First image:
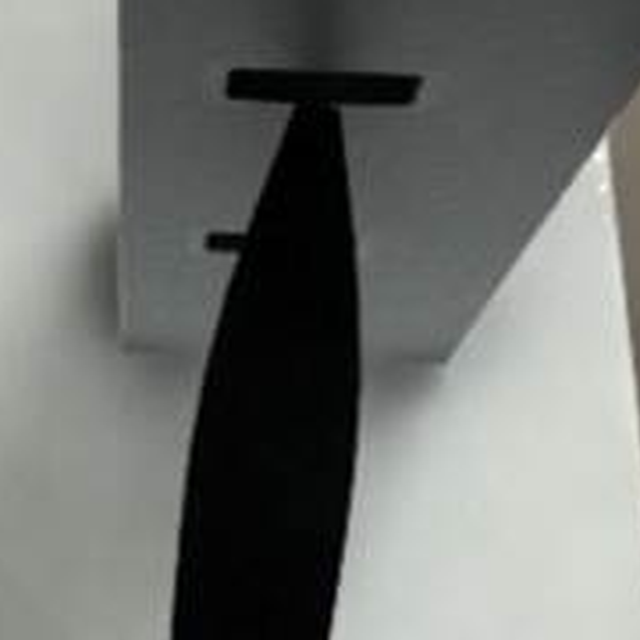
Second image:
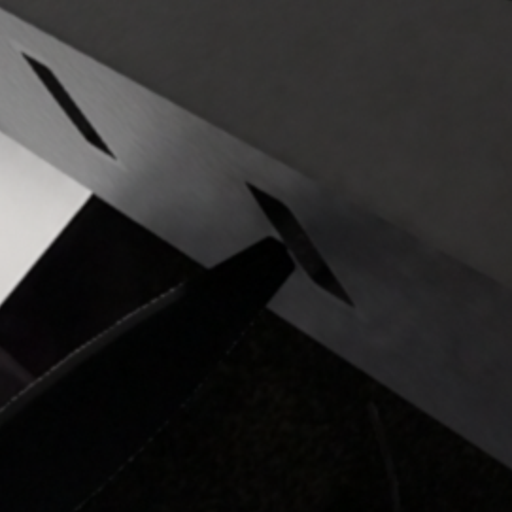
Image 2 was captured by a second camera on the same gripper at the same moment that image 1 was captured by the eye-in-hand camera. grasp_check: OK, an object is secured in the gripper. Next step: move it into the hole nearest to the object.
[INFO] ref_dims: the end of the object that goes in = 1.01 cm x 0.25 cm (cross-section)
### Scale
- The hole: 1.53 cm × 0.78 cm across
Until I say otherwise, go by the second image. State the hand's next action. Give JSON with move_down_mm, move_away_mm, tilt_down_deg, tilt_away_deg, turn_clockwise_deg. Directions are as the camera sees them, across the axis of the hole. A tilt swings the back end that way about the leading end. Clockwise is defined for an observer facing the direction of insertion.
{"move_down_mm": 0.6, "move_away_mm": -0.2, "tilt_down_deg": 3, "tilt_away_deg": 3, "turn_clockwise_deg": 0}
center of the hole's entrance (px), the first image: (322, 88)
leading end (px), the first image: (316, 107)
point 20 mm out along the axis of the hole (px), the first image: (313, 338)
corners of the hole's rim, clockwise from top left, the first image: (228, 67), (425, 74), (412, 108), (223, 101)
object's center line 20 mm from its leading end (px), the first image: (288, 355)
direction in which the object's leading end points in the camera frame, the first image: [0.12, -0.99, 0.05]
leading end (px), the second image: (284, 250)
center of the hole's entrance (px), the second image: (299, 244)
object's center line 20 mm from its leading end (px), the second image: (125, 388)
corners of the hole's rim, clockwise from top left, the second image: (239, 177), (286, 204), (358, 310), (311, 281)
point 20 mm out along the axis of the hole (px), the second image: (148, 392)
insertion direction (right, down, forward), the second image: [0.71, -0.69, 0.11]
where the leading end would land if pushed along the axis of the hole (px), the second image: (294, 240)
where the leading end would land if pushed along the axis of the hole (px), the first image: (317, 90)
